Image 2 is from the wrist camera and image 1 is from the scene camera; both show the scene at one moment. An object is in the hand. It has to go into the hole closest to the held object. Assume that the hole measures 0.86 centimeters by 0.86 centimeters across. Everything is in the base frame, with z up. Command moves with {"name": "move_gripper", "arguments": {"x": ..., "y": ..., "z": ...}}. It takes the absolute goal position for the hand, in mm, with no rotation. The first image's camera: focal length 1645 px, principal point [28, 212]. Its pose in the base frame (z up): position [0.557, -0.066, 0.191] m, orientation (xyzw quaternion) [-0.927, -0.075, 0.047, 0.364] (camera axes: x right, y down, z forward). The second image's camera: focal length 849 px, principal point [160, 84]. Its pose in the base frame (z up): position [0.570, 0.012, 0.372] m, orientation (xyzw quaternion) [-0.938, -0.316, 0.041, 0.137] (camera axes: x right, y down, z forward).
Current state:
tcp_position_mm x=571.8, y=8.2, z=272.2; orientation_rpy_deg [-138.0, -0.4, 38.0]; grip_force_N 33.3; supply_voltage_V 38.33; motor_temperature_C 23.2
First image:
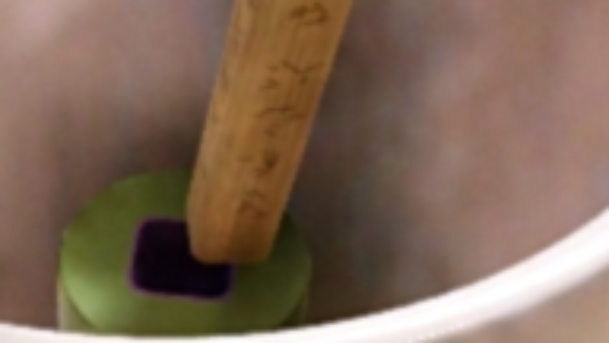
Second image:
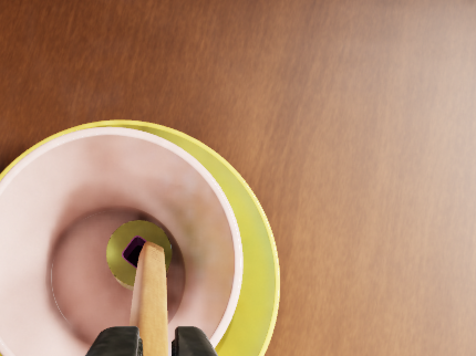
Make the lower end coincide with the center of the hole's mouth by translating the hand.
{"name": "move_gripper", "arguments": {"x": 568.3, "y": 5.9, "z": 270.8}}
